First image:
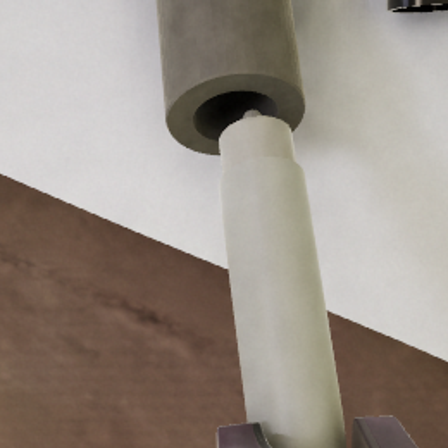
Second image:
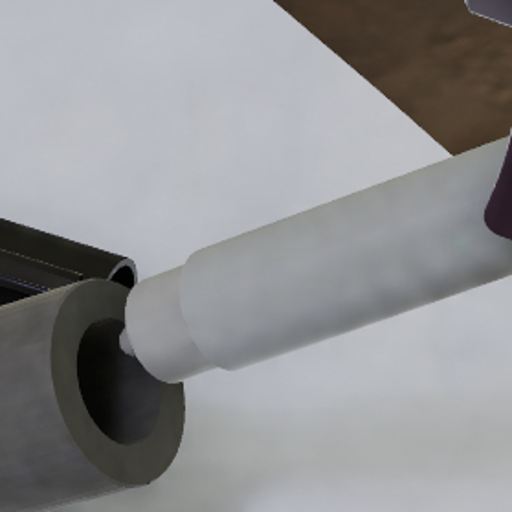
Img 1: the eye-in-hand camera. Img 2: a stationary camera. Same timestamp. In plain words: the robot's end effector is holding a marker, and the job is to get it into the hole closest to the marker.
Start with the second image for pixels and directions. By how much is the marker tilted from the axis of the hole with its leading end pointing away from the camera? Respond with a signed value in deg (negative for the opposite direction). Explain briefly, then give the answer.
If it were straight, the marker would be seen about 53° from end-on
It's seen about 52° from end-on
Its tail end leans 53 - 52 = 1° nearer to the camera, so its leading end points further from the camera
So: 1

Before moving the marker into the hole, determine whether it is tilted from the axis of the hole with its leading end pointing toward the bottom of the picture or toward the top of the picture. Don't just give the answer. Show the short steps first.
Leading end at (123, 344)
50 mm back along its center line: (435, 234)
If it were straight, that would be at (443, 249)
The difference has a component of 16.9 px toward the top of the picture
At about 8.35 px/mm, that's 16.9 / 8.35 = 2.0 mm
Its tail end leans asin(2.0 / 50) = 2° that way, so its leading end points toward the bottom of the picture
So: Down

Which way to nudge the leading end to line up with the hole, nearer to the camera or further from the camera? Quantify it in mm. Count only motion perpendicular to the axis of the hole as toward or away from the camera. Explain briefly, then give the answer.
The second image: leading end at (123, 344), hole at (119, 381)
The first image: leading end at (251, 111), hole at (235, 117)
Let g be the gap along the axis, d the offset away from the second image's camera, and s the offset downward in the second image
s ≈ -4.4 mm
In the second image it looks 1.8 mm out along the axis: 0.8 g + 0.6 d = 1.8
In the first image it looks 3.1 mm across the axis (right is positive): 0.85 d - 0.53 s = 3.1
Solving: g = 1.6 mm, d = 0.9 mm
So: Nearer, 0.9 mm
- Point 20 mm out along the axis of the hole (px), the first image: (245, 206)
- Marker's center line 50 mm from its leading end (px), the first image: (283, 347)
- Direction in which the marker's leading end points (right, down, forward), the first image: [-0.06, -0.90, 0.43]
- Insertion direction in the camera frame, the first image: [-0.06, -0.92, 0.40]
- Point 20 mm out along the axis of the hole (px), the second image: (242, 345)
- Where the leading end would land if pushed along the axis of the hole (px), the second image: (114, 347)
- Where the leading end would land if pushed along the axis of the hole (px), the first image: (250, 105)
